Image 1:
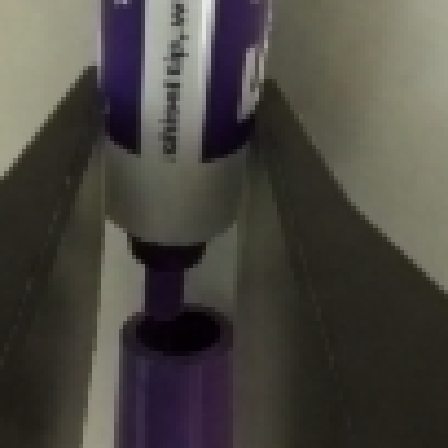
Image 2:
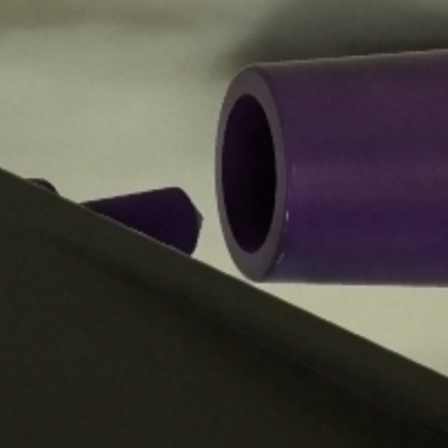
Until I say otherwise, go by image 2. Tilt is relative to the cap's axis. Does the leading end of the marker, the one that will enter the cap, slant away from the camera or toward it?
away

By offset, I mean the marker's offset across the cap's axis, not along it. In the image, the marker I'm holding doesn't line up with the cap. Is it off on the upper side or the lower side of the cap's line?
lower

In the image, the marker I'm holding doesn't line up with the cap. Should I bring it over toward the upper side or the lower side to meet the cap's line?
upper

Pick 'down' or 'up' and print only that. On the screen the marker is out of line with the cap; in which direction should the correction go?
up

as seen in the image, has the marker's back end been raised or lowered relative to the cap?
it's been lowered.

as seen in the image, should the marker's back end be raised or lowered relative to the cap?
it should be raised.

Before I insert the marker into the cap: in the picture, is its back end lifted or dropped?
Dropped
